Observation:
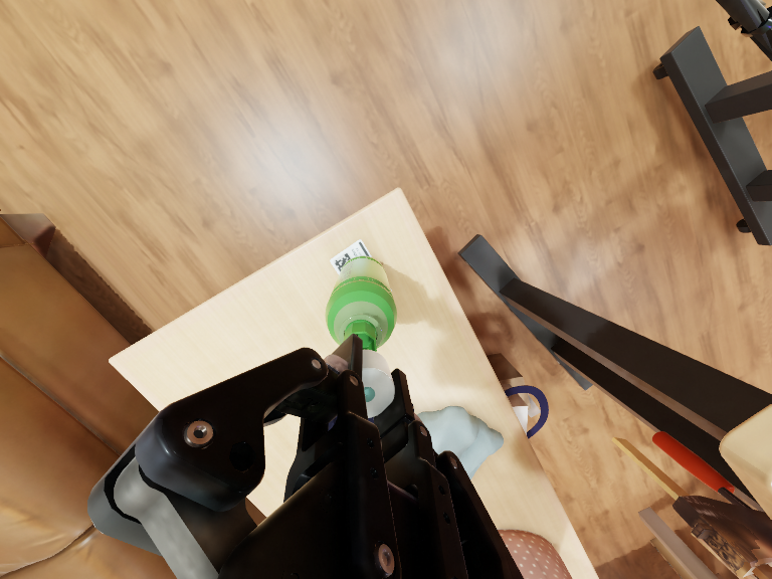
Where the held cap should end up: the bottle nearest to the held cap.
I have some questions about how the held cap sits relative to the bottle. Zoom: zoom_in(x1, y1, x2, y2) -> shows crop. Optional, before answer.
zoom_in(310, 310, 420, 420)
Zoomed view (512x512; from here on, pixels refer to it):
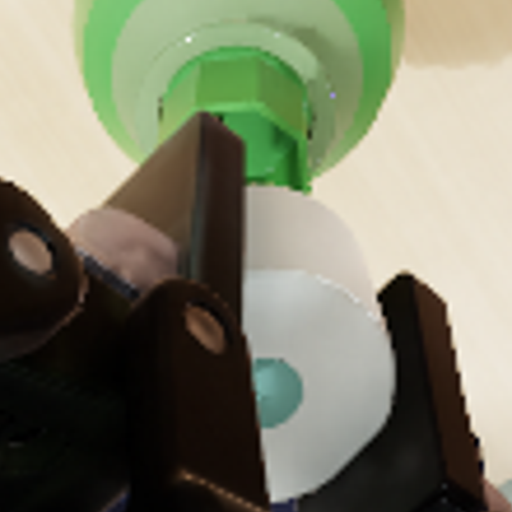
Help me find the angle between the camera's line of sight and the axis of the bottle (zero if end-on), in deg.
28.2°
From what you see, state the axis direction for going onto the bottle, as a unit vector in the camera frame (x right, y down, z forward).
[-0.07, -0.28, 0.96]
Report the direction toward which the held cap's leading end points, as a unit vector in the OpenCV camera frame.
[-0.15, -0.26, 0.95]
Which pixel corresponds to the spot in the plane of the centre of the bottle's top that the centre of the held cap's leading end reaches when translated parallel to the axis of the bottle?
(251, 157)
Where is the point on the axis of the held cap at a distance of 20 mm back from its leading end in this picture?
(262, 390)
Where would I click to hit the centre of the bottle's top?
(234, 171)
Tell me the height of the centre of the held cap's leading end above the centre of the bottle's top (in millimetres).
35.3 mm
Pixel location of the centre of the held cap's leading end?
(249, 290)
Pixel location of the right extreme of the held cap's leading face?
(367, 285)
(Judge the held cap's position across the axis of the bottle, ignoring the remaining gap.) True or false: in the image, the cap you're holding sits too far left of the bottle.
False
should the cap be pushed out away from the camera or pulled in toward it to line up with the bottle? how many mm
pushed out away from the camera, 2.5 mm
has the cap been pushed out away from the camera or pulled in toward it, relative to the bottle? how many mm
pulled in toward the camera, 2.5 mm
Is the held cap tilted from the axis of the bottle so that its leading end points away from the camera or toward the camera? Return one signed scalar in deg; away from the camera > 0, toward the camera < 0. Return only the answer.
+1.1
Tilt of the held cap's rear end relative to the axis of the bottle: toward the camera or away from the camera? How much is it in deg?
Toward, 1.1°
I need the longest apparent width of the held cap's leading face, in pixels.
241 px
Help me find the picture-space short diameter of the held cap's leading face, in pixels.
208 px
